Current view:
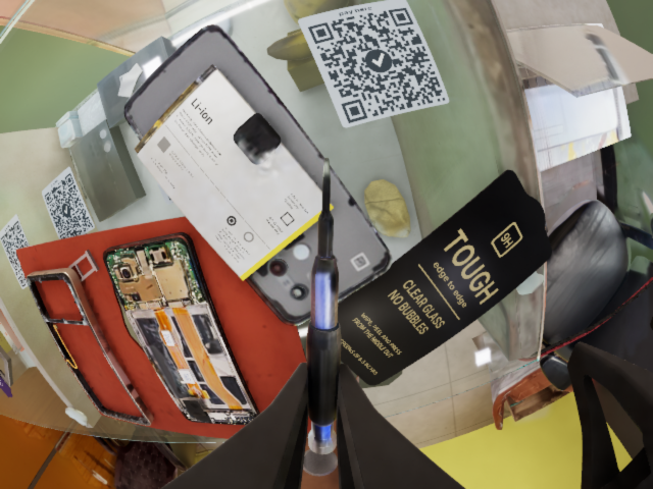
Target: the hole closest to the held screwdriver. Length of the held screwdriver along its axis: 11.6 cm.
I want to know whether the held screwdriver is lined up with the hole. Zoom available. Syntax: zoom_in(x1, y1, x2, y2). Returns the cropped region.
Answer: zoom_in(250, 349, 390, 489)
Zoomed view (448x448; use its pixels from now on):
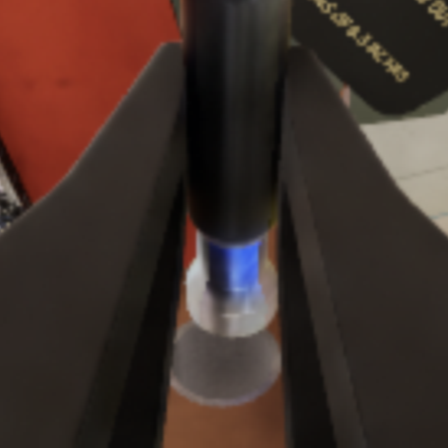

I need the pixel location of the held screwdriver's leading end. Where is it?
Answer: [231, 304]

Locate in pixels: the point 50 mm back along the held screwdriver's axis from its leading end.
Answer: [234, 51]

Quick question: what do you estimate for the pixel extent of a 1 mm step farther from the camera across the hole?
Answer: 5.0

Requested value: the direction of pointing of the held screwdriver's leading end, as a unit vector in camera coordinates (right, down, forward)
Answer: [-0.01, 0.95, 0.32]

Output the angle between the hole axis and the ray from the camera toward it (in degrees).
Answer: 29 degrees

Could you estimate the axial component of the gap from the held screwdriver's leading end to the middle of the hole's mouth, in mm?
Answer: 27.3 mm

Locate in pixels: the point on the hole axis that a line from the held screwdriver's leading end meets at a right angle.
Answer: [210, 272]

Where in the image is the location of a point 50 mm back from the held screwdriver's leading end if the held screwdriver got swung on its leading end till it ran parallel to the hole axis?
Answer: [209, 56]

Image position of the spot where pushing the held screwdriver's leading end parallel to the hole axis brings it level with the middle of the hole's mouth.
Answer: [240, 387]

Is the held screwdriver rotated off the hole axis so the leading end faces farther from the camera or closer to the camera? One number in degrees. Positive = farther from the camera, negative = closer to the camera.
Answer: 0

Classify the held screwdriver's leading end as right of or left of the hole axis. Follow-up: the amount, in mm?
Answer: Right, 2.4 mm

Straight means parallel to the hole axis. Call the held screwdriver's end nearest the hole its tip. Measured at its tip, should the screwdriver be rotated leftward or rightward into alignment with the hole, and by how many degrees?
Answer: Rightward, 3°

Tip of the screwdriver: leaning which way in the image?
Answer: Left

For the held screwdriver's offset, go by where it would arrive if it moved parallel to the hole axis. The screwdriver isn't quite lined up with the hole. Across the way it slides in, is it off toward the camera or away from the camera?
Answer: toward

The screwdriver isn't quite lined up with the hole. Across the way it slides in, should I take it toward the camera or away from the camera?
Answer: away
